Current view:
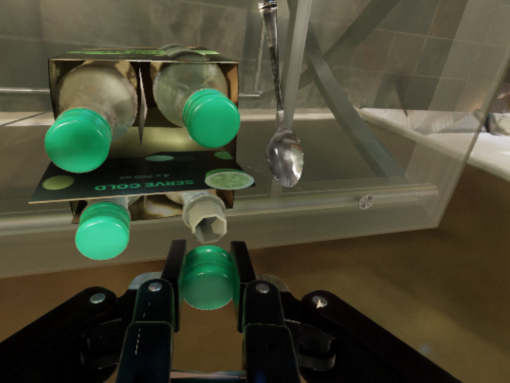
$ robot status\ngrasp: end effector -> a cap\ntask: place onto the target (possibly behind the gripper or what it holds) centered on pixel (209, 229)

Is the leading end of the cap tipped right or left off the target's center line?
Right

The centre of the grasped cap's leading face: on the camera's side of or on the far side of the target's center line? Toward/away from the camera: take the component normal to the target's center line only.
Far side

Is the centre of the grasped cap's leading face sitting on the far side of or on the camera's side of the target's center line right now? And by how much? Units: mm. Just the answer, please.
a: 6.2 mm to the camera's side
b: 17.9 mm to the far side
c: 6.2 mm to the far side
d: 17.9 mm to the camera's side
c
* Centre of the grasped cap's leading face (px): [207, 264]
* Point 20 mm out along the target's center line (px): [218, 255]
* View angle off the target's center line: 40 degrees
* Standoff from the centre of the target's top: 17.2 mm
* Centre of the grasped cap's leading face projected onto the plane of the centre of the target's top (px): [201, 241]
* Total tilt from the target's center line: 12 degrees
